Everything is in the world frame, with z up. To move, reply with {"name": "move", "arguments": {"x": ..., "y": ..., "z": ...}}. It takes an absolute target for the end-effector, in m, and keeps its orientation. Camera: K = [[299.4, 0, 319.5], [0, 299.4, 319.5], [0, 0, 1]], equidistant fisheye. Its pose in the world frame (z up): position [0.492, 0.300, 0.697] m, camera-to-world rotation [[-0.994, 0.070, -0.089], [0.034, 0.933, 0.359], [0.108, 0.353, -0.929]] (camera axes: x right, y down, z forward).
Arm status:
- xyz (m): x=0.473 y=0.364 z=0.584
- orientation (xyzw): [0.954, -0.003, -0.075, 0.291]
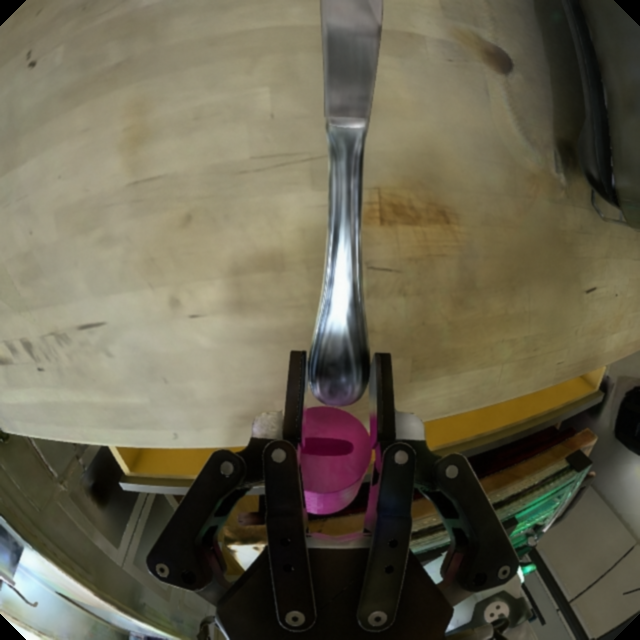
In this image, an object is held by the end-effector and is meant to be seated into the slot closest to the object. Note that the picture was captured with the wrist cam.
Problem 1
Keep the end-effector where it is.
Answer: {"name": "move", "arguments": {"x": 0.473, "y": 0.364, "z": 0.584}}
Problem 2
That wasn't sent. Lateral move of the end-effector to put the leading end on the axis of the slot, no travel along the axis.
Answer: {"name": "move", "arguments": {"x": 0.481, "y": 0.368, "z": 0.595}}
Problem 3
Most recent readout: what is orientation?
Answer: [0.954, -0.003, -0.075, 0.291]
